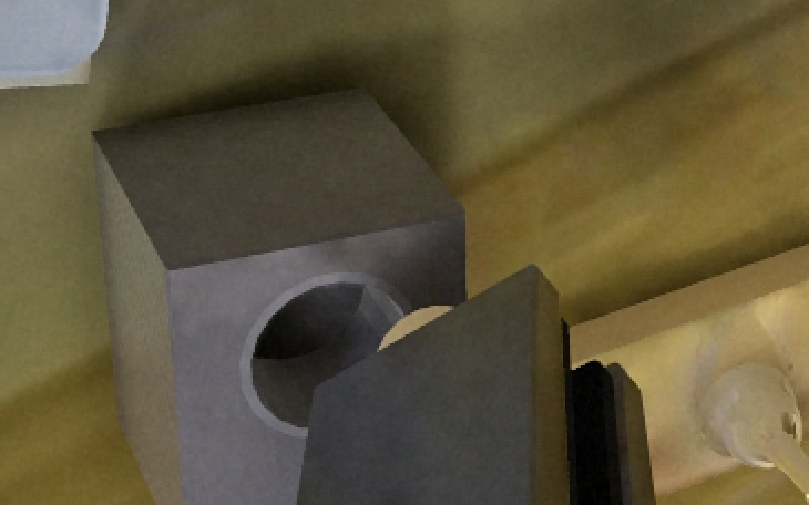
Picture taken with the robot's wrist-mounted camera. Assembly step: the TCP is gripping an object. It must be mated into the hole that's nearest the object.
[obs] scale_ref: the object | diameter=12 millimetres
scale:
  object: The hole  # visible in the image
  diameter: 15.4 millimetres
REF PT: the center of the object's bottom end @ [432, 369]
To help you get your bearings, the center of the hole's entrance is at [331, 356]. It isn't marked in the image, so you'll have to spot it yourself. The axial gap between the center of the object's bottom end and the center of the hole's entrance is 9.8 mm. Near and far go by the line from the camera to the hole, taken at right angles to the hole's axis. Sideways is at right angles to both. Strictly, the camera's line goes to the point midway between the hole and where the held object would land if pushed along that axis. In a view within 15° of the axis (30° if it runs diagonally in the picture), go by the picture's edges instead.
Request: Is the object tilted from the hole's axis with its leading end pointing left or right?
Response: left
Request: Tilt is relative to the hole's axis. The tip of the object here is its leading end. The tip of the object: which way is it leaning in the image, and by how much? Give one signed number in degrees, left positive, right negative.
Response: 9.5°
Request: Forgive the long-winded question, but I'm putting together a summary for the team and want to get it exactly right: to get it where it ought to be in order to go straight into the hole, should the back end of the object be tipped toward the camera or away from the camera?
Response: Away
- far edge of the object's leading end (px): [465, 417]
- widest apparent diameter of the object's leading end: 134 px
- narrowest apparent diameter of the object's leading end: 114 px
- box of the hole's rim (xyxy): [250, 281, 410, 429]
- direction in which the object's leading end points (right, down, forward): [-0.50, -0.18, 0.85]
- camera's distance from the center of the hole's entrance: 21.8 cm
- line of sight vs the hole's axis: 34.0°
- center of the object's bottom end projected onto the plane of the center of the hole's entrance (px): [397, 319]
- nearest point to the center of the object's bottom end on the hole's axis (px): [364, 407]
